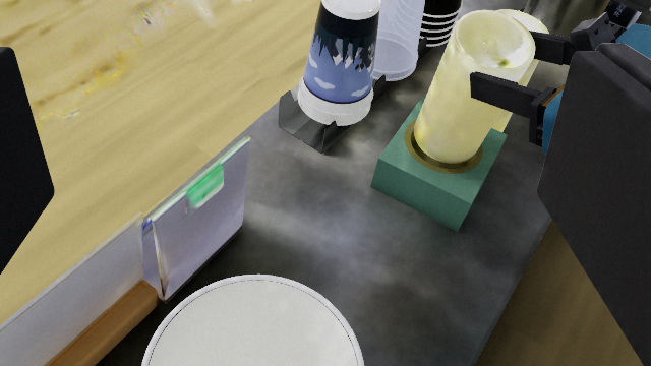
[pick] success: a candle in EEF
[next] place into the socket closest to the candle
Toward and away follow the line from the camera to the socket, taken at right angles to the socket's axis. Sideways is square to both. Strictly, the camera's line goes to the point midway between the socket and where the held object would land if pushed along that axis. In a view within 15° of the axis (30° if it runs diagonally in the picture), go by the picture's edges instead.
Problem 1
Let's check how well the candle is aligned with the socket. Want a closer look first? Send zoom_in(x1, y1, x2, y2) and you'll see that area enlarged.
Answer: zoom_in(310, 0, 540, 230)
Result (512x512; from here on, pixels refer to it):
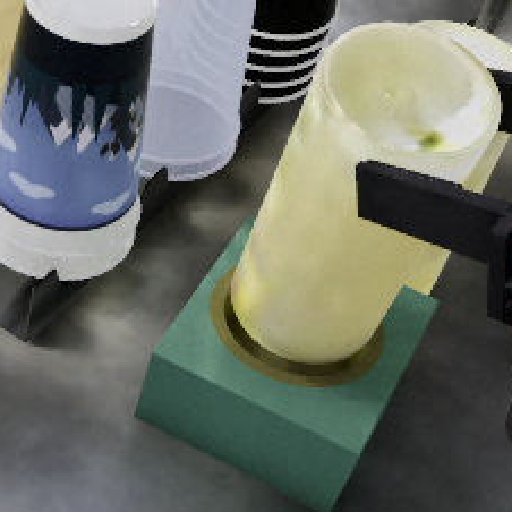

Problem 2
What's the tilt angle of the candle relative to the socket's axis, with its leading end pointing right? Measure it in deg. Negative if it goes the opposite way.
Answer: -3

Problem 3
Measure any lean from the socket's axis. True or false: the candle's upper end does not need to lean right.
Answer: true

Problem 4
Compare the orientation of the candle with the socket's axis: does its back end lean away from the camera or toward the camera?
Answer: Toward

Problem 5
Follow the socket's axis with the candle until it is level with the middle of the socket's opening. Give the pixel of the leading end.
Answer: [295, 320]

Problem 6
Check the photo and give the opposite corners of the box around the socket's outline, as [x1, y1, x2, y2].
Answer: [223, 266, 370, 376]

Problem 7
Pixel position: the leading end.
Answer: [302, 303]
